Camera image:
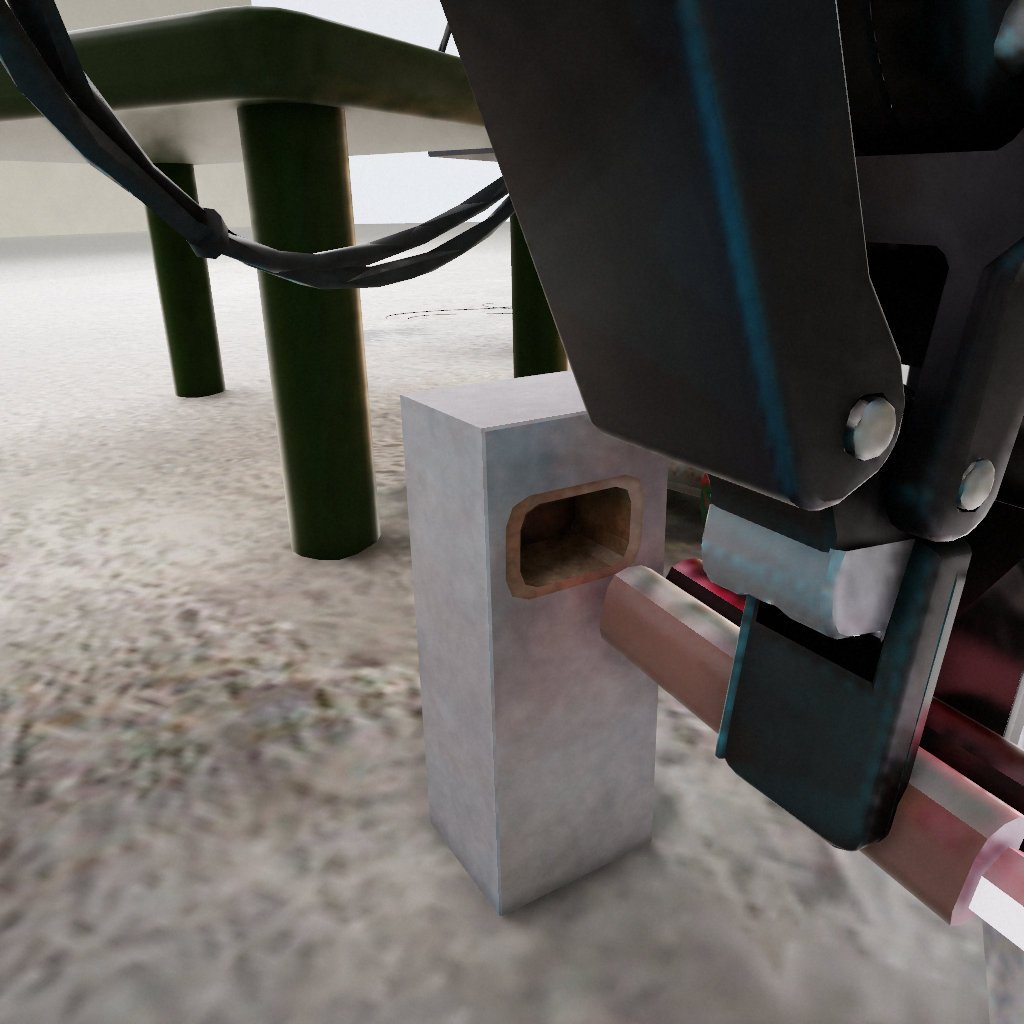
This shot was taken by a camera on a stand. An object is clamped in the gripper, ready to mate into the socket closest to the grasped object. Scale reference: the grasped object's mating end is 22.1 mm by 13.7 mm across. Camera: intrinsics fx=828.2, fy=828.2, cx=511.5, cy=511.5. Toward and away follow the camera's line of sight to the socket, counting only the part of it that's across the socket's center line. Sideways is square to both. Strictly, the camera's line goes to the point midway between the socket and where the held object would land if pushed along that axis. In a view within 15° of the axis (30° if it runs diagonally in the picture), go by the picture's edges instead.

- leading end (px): (653, 598)
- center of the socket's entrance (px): (577, 536)
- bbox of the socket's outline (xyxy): [520, 486, 631, 587]
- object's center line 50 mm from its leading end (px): (913, 780)
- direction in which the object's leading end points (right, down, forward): [-0.51, -0.37, 0.78]
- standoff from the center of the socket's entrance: 12.4 mm
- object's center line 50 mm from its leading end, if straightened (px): (922, 750)
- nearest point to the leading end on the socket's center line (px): (621, 560)

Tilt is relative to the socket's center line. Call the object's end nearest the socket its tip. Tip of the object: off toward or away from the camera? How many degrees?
Toward, 2°

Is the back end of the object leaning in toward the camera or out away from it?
away

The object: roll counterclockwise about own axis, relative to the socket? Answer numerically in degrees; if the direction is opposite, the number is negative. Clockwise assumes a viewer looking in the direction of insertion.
-7

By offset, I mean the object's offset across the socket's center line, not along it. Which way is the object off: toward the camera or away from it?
Away from the camera, 10.9 mm.

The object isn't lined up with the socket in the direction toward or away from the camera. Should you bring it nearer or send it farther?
Nearer

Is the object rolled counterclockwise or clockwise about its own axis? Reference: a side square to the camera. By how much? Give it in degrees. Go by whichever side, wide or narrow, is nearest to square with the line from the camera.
counterclockwise, 33°
